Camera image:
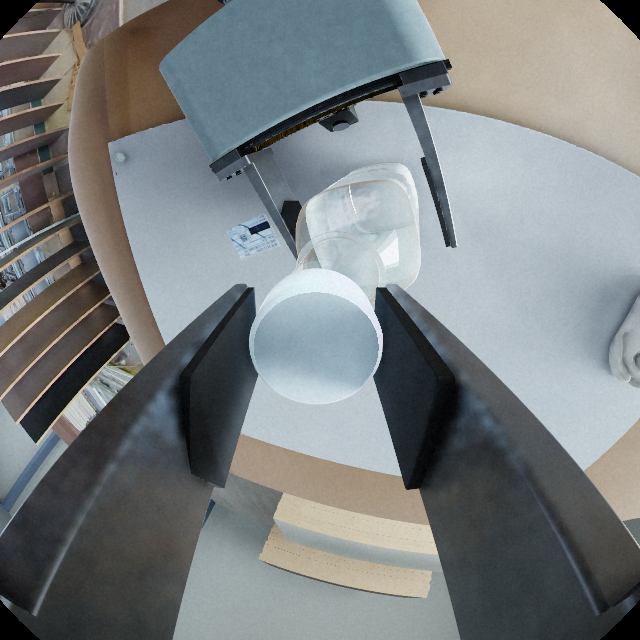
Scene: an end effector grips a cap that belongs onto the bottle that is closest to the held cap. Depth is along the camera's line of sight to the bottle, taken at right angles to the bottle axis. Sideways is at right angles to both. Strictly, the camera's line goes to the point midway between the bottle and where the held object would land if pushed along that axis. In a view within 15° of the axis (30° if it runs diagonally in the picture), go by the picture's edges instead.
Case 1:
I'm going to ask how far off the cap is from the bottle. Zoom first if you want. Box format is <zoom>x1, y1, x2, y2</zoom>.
<zoom>260, 200, 430, 370</zoom>
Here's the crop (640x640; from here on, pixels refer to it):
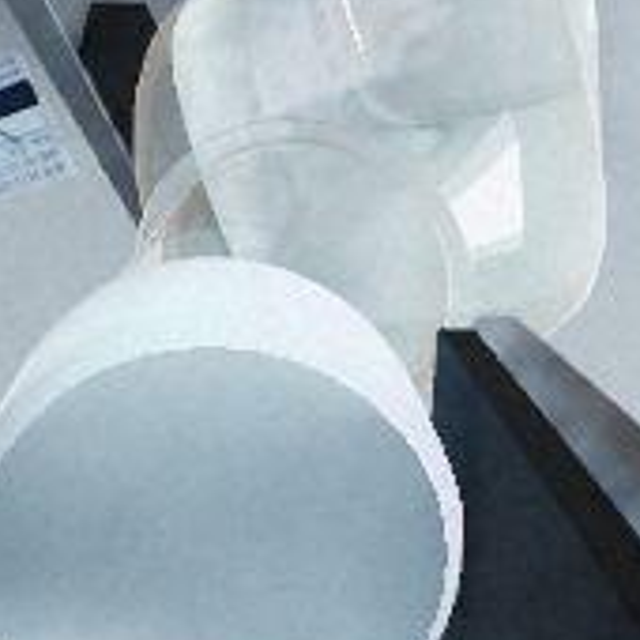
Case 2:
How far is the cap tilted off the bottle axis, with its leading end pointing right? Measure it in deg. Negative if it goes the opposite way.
-10
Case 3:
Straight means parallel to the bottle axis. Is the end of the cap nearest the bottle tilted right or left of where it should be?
left
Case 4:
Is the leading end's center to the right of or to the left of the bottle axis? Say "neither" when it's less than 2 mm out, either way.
neither
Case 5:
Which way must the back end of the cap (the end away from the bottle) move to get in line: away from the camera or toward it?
Away from the camera
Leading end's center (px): (212, 464)
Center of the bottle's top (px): (253, 378)
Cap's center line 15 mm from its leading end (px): (211, 541)
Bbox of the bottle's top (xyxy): [100, 225, 419, 509]
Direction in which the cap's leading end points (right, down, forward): [0.00, -0.38, 0.93]
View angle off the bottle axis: 37°
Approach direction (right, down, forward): [0.30, -0.58, 0.76]
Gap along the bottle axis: 14.1 mm
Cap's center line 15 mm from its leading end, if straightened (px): (154, 577)
